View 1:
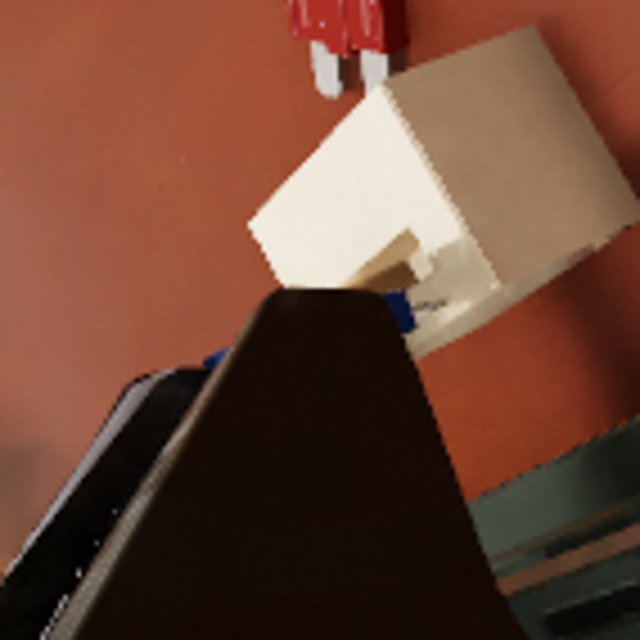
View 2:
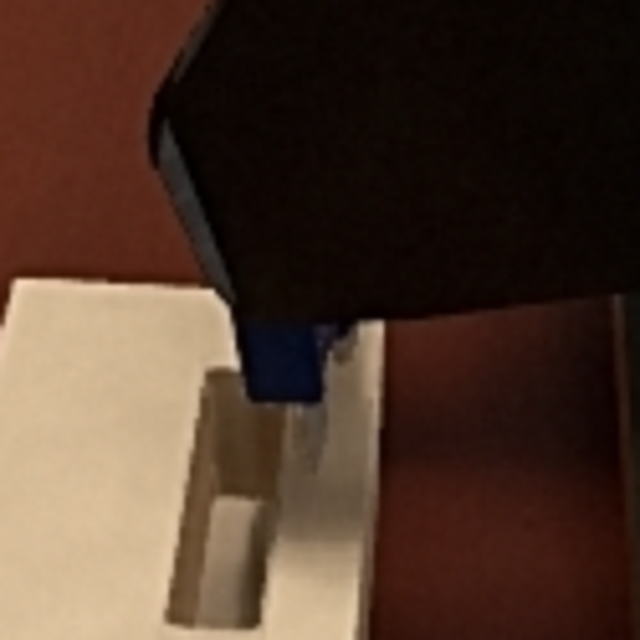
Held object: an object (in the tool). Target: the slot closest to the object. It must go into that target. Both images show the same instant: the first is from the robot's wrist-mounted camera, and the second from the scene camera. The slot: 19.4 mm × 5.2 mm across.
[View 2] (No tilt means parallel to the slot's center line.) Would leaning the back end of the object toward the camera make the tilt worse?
No
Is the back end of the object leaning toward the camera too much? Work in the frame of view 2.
No
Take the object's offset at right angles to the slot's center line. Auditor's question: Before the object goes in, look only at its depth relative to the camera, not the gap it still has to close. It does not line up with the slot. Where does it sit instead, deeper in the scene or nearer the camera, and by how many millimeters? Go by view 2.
Deeper in the scene, 4.6 mm
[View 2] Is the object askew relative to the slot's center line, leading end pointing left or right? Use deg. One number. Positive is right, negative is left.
6.3
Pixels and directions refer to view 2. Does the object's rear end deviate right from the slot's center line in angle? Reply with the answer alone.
No
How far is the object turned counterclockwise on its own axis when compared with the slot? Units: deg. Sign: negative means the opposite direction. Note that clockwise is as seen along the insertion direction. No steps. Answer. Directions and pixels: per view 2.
-6.9
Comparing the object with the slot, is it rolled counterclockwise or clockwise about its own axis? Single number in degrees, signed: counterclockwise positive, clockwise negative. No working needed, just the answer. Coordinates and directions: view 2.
-6.9
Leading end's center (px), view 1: (411, 317)
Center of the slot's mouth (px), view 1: (378, 282)
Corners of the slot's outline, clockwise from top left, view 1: (328, 294), (409, 225), (434, 269), (351, 334)
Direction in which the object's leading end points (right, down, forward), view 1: [0.78, -0.21, 0.59]
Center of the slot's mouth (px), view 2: (231, 491)
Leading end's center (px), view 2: (332, 402)
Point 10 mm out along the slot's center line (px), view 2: (224, 365)
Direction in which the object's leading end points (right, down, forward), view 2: [0.12, 0.71, 0.69]
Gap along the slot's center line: 2.2 mm
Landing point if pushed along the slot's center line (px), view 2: (332, 429)
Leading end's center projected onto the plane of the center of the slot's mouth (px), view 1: (427, 309)
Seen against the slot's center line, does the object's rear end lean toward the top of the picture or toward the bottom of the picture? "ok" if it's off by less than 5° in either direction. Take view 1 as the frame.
Up
